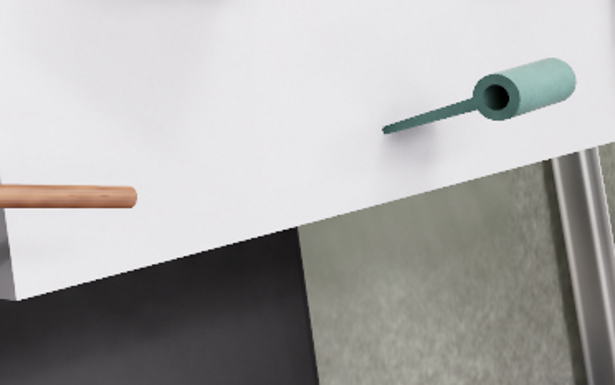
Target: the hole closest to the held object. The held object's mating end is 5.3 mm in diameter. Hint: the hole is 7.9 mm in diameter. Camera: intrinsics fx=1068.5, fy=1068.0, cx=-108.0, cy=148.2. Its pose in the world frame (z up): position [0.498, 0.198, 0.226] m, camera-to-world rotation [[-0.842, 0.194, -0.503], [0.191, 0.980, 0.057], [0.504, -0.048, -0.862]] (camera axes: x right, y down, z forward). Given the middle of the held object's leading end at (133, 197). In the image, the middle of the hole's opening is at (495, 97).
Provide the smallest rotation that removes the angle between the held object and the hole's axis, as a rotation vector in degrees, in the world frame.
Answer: [0, -14, 13]
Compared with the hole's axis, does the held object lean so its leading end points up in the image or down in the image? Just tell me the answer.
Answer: down
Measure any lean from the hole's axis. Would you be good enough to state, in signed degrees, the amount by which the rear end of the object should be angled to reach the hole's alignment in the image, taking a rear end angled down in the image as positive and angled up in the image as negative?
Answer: +15°
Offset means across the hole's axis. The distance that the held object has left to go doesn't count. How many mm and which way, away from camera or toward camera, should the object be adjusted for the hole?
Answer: 5.5 mm away from the camera.
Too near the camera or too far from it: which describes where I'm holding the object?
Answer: Too near the camera.
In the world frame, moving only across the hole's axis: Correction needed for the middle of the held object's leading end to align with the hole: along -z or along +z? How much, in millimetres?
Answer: 4.9 mm -z
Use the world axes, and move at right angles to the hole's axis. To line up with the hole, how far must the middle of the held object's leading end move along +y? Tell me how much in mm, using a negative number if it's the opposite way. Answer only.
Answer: 3.4
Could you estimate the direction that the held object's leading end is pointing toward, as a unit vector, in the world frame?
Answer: [-0.94, 0.22, 0.25]
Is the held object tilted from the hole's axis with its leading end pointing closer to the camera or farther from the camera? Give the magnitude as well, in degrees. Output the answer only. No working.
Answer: 12° closer
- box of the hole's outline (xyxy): [482, 84, 509, 110]
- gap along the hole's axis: 155.0 mm
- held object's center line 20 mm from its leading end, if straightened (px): (66, 217)
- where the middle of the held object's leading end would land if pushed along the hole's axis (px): (510, 85)
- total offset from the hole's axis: 6.0 mm
